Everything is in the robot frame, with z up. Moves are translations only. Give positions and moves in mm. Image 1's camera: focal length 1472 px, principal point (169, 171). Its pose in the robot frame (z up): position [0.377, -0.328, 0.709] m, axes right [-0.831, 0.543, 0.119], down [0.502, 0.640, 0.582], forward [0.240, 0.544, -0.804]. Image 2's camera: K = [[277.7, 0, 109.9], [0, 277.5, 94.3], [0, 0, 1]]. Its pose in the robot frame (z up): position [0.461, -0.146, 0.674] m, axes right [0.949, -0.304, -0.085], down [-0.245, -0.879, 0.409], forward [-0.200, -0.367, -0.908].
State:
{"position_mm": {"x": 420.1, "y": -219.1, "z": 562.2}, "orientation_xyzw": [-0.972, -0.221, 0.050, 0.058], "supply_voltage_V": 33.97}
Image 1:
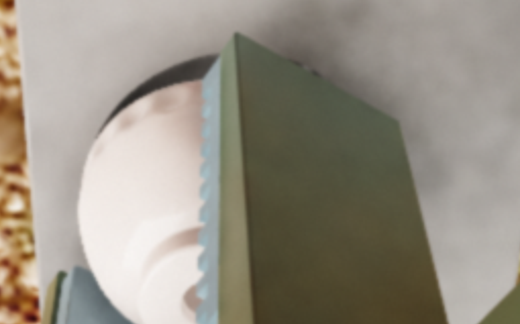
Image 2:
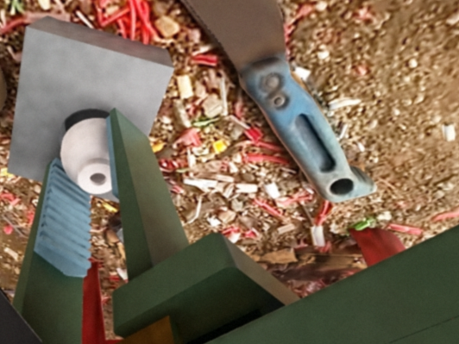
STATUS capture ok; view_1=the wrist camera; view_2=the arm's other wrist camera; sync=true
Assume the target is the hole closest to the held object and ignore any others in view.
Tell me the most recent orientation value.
[-0.972, -0.221, 0.050, 0.058]
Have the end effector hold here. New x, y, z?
{"x": 420.1, "y": -219.1, "z": 562.2}
